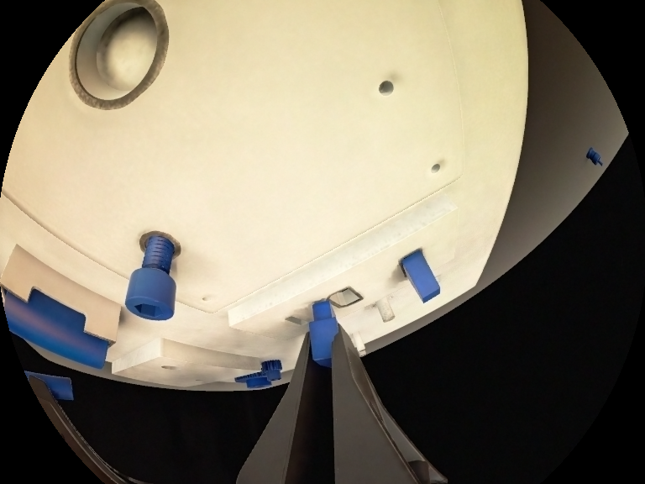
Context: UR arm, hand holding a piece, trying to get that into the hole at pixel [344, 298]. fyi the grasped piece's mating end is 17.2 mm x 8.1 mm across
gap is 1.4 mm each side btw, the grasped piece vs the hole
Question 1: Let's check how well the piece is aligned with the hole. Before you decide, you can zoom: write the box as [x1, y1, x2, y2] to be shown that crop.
[260, 250, 400, 390]
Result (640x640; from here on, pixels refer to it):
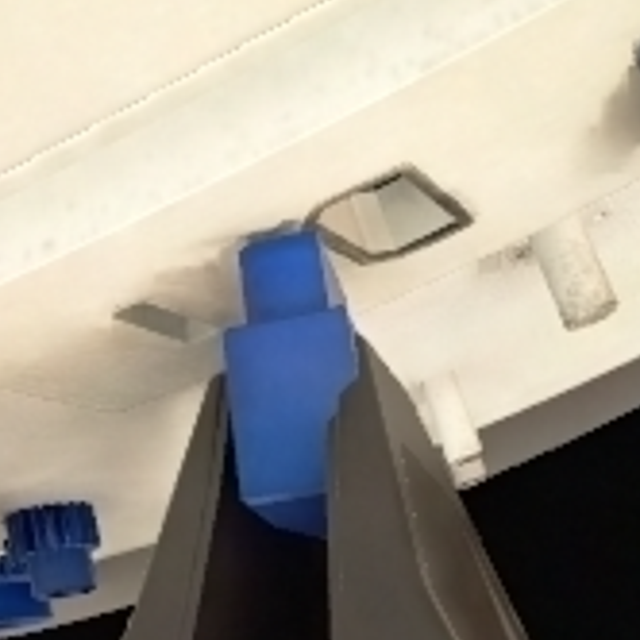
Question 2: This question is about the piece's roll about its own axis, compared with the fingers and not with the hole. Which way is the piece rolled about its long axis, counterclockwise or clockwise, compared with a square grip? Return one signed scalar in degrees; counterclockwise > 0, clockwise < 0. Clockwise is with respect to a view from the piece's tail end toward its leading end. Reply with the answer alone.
-16
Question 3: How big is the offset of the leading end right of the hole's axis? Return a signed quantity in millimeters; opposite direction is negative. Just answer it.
-11.0
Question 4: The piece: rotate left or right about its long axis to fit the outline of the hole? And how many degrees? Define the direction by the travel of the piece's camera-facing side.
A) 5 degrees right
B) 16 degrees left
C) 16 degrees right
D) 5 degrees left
B
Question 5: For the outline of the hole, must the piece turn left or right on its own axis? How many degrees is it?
left, 16 degrees
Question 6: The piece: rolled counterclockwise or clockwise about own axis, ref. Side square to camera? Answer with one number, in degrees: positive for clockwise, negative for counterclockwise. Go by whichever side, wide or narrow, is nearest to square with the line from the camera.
-9
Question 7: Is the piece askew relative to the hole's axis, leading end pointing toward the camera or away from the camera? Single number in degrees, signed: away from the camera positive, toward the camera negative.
6
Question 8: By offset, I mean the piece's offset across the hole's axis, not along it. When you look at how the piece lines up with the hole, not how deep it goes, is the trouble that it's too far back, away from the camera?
No
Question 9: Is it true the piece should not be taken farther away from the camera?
No
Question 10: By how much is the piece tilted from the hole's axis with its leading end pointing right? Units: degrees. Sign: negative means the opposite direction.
7
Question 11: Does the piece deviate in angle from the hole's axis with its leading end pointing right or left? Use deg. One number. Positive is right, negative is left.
7
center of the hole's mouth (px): (388, 222)
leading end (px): (293, 273)
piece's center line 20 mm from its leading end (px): (321, 457)
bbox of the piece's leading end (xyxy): [234, 228, 346, 312]
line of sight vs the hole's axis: 68 degrees
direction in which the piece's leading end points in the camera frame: [-0.13, -0.72, 0.69]
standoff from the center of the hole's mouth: 3.1 mm
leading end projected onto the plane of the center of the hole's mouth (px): (286, 247)
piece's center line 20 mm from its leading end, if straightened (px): (348, 455)
